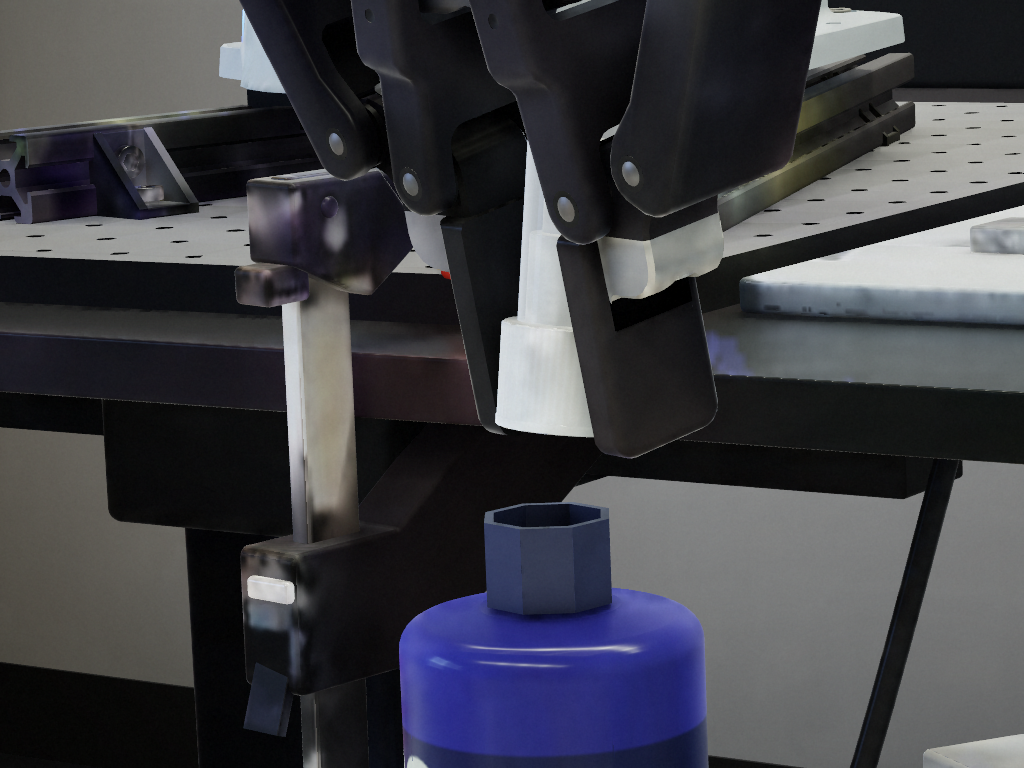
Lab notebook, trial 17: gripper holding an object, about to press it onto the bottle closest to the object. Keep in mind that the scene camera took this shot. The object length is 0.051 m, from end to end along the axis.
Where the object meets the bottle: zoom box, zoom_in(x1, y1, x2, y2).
zoom_in(450, 290, 750, 590)
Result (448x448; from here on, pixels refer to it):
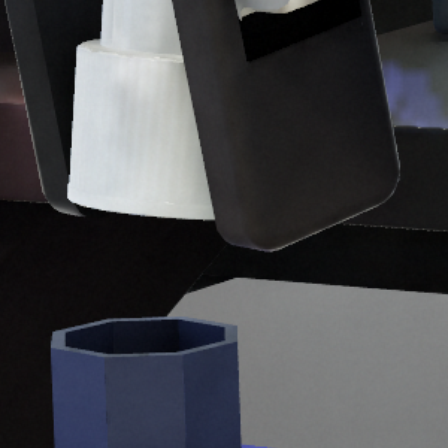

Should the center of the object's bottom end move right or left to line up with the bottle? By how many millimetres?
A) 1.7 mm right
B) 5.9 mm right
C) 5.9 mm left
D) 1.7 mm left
C

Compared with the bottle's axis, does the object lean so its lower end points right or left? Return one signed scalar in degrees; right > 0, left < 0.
-4.8

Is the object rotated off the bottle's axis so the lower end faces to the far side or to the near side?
near side

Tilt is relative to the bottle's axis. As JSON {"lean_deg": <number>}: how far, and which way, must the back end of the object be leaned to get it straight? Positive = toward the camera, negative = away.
{"lean_deg": 3.9}

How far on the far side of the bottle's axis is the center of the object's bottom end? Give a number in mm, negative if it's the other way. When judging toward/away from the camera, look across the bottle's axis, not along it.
-3.1

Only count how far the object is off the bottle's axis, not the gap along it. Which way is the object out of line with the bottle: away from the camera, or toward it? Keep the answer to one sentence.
It is out of line toward the camera.
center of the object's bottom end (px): (193, 205)
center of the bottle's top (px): (145, 336)
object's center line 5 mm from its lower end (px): (196, 159)
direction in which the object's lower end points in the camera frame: [-0.05, 0.99, 0.10]
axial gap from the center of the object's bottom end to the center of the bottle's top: 15.2 mm
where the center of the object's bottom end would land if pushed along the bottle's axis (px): (198, 340)
